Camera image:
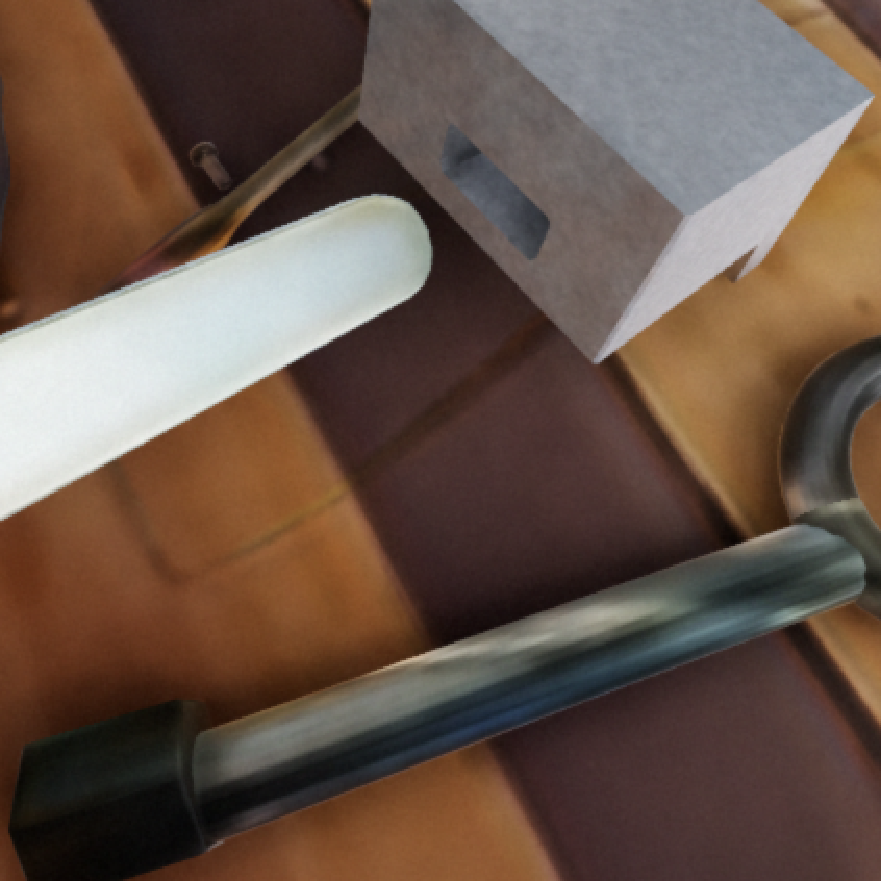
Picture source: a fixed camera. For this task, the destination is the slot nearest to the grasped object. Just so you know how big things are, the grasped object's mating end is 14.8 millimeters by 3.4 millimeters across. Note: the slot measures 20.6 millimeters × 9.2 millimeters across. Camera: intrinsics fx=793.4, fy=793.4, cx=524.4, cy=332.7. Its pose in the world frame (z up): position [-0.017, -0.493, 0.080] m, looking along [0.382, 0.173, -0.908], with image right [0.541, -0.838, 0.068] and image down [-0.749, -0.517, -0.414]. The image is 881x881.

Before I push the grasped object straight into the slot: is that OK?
Not yet. Turn the grasped object 39° anticlockwise, as seen from its rear end. Then push it straight in.

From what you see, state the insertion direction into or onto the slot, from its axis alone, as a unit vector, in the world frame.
[0.94, -0.26, -0.24]

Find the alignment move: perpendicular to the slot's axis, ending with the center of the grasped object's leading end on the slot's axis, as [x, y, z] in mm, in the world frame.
[0.1, 0.0, 0.3]
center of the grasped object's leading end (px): (422, 230)
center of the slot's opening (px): (491, 193)
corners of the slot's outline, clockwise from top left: (449, 119), (552, 221), (533, 265), (438, 168)
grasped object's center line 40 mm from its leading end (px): (111, 376)
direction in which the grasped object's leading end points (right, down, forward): [0.72, -0.44, 0.54]
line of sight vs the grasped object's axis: 61°
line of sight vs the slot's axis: 55°
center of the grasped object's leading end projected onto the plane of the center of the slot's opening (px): (491, 194)
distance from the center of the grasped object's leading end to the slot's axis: 0.3 mm
